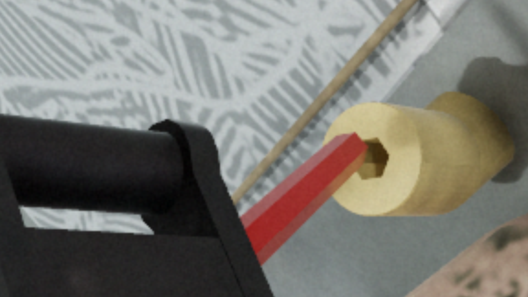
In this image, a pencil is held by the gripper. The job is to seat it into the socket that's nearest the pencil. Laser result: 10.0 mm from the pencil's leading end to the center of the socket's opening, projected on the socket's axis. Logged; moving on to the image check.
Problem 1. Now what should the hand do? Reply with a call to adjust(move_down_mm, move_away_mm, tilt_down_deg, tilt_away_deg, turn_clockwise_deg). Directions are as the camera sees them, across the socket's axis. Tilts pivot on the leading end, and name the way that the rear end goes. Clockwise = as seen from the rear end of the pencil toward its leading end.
adjust(1.6, 0.9, -15, 14, 0)
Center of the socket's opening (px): (369,158)
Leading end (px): (350,149)
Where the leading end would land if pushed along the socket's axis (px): (374,151)
